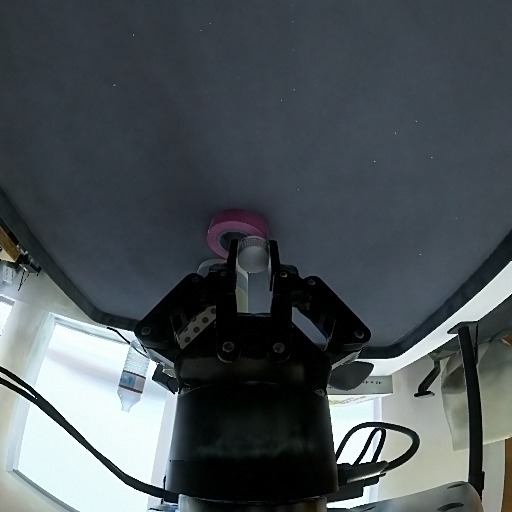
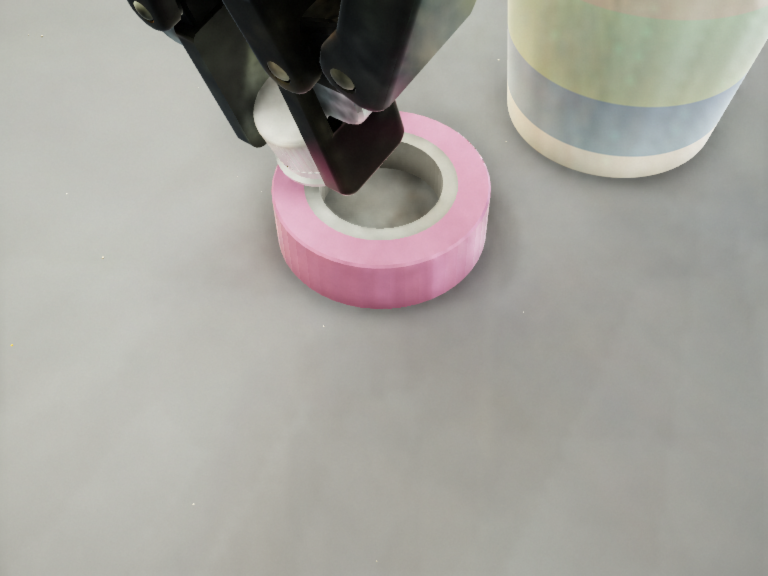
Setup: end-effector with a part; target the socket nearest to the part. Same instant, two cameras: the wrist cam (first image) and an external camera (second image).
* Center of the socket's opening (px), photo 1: [236, 243]
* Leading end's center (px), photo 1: [253, 249]
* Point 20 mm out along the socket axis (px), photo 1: [232, 262]
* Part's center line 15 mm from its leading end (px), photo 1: [253, 259]
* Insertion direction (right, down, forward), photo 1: [0.11, -0.79, 0.61]
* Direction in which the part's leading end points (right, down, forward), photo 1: [-0.01, -0.54, 0.84]
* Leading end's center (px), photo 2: [329, 138]
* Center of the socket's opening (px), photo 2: [380, 182]
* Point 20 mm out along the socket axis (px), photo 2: [379, 117]
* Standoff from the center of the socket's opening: 5.2 mm
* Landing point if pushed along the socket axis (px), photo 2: [331, 154]
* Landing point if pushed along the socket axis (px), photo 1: [254, 244]

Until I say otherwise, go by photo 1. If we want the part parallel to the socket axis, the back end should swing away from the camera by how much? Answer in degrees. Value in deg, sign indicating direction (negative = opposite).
20

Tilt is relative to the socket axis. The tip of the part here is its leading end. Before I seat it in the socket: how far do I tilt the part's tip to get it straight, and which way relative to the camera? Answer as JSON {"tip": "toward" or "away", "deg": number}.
{"tip": "toward", "deg": 20}

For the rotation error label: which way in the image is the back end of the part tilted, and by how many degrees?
Right, 4°

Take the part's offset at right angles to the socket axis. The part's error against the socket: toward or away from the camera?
Toward

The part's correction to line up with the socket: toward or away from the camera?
Away

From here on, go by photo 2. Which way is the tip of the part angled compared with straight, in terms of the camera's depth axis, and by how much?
Away from the camera, 10°

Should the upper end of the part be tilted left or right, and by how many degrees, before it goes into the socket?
Right, 18 degrees

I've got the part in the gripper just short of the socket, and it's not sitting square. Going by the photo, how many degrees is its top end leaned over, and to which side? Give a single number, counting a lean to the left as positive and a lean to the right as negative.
18°
